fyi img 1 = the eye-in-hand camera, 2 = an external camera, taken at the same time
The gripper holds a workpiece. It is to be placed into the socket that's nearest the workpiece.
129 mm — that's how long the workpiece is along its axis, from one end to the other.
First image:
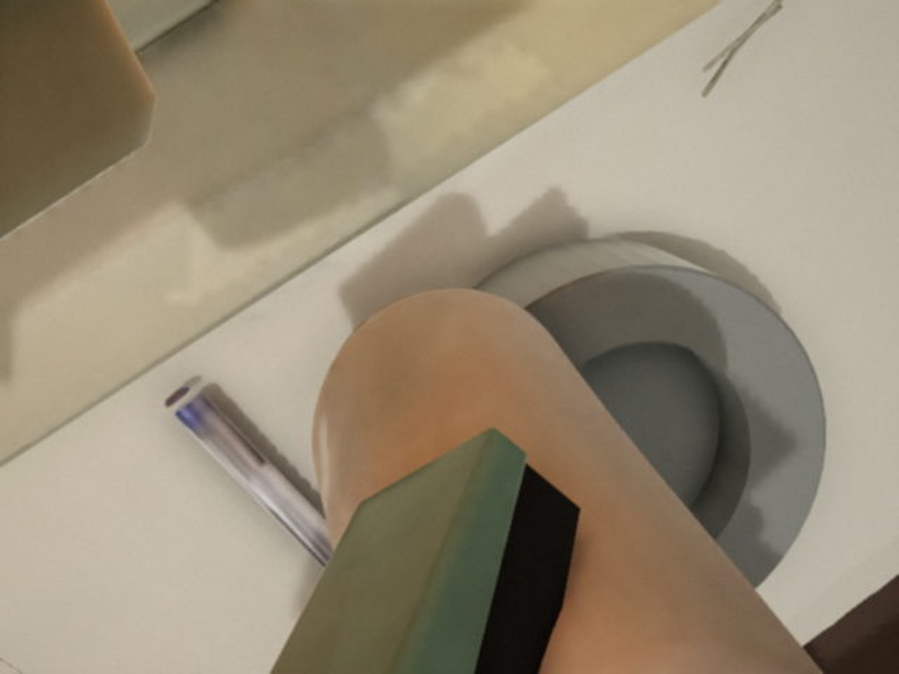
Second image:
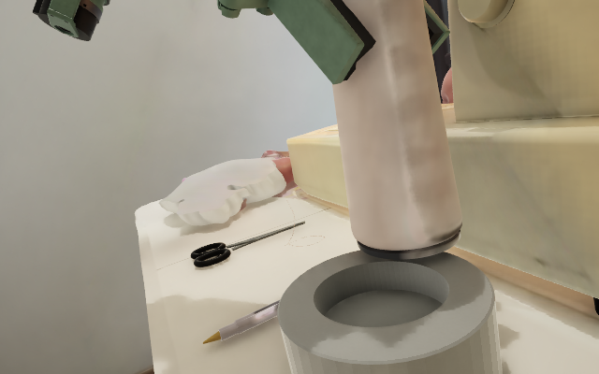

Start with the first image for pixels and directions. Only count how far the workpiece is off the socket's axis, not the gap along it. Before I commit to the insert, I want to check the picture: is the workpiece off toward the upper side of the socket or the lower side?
It's off toward the upper side in the picture.
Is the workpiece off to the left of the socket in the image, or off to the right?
It's off to the left.
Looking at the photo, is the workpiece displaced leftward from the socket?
Yes
